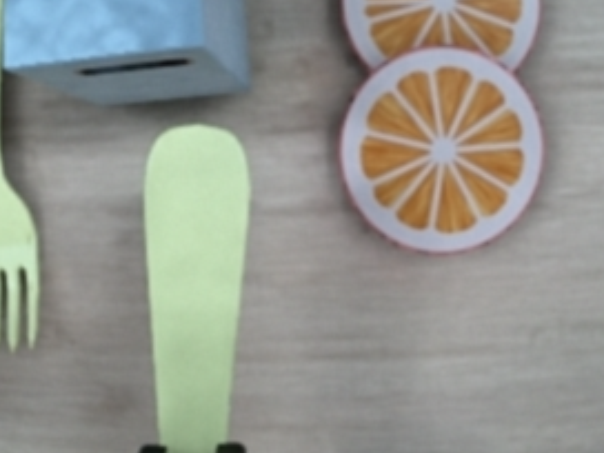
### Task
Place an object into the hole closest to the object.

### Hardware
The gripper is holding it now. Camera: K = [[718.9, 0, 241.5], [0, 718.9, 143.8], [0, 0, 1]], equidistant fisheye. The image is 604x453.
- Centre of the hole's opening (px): (133, 67)
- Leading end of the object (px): (196, 124)
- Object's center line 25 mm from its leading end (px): (197, 240)
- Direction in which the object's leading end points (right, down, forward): [-0.01, -1.00, 0.09]
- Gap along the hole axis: 15 mm
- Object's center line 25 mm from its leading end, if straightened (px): (203, 240)
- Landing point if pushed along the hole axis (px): (192, 54)
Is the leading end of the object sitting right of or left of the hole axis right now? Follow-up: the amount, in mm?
14 mm right
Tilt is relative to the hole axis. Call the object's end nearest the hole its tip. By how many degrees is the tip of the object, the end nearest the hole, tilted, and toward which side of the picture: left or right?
3° to the right
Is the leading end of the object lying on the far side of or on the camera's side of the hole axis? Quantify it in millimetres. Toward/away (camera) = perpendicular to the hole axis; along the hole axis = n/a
Can't tell exactly from this view: somewhere between 16 mm to the camera's side and 5 mm to the camera's side. I'd look again from closer, or from another side.
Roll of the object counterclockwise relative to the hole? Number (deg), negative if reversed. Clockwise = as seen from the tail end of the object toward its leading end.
-9
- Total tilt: 3°
